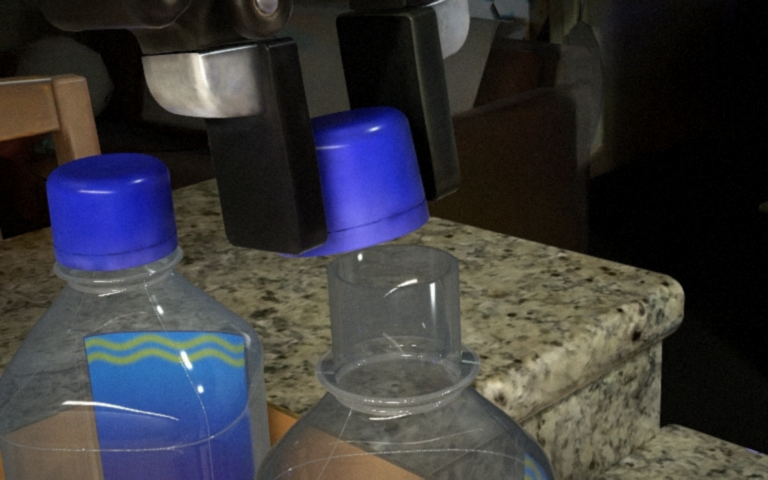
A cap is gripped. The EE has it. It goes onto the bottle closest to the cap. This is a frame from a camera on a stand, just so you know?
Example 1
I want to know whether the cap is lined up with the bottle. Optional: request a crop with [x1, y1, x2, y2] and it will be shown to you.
[160, 0, 540, 380]
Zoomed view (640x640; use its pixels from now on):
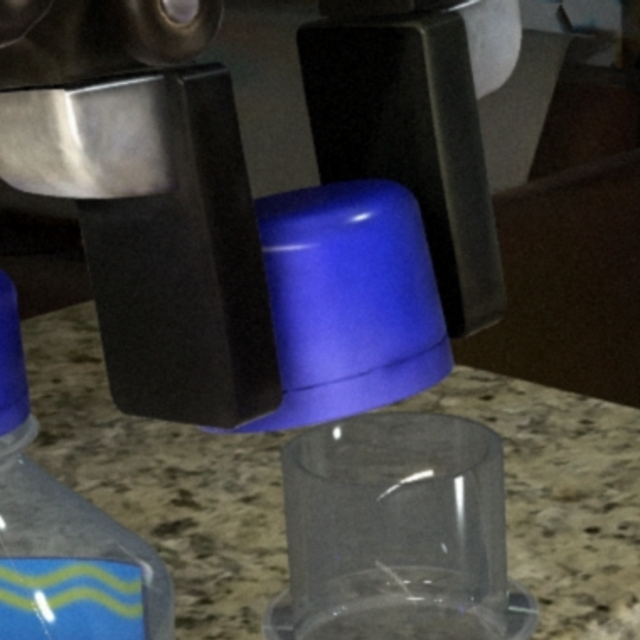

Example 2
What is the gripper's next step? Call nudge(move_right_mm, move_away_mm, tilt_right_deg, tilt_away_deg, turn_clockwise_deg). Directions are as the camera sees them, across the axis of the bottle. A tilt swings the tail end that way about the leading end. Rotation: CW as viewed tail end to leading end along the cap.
nudge(7.4, -4.0, 9, -7, 0)
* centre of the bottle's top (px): (392, 448)
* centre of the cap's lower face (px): (323, 393)
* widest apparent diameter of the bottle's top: 222 px
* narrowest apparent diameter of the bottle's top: 77 px
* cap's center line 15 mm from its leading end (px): (295, 266)
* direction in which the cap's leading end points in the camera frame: [0.21, 0.96, 0.21]
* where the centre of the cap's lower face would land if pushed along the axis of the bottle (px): (326, 439)
